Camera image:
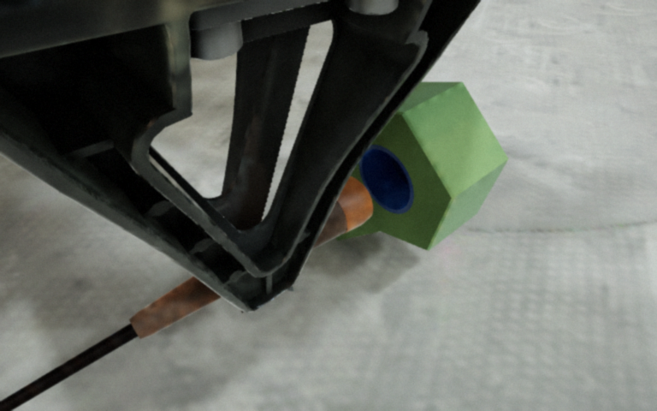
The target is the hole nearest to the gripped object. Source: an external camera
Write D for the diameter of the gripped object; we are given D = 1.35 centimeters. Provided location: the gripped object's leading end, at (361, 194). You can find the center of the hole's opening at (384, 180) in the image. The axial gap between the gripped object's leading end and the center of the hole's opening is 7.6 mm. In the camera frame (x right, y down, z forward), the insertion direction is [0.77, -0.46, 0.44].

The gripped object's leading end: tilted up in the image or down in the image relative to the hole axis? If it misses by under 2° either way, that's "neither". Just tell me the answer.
neither
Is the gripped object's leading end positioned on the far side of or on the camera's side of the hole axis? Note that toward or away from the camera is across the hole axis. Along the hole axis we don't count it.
Far side
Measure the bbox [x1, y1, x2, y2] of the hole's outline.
[361, 149, 409, 209]
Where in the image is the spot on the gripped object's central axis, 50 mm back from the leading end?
(189, 296)
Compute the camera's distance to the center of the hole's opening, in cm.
11.3 cm
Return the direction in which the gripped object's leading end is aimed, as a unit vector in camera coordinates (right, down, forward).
[0.78, -0.45, 0.44]
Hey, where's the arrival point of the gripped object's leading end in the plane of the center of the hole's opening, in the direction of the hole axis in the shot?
(381, 182)
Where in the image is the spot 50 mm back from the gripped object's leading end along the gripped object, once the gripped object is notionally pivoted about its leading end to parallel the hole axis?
(191, 299)
